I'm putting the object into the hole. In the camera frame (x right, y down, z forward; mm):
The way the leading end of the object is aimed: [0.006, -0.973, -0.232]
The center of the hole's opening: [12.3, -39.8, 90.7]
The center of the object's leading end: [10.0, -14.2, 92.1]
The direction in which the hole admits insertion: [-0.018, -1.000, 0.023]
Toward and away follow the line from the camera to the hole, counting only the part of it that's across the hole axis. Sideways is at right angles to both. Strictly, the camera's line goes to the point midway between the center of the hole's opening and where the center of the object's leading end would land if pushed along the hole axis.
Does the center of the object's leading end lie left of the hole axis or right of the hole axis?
left
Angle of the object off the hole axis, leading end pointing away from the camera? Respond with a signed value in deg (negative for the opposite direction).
-14
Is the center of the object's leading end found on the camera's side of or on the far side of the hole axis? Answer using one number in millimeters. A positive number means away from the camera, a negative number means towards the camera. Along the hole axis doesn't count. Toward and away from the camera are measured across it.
2
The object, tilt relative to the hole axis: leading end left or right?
right
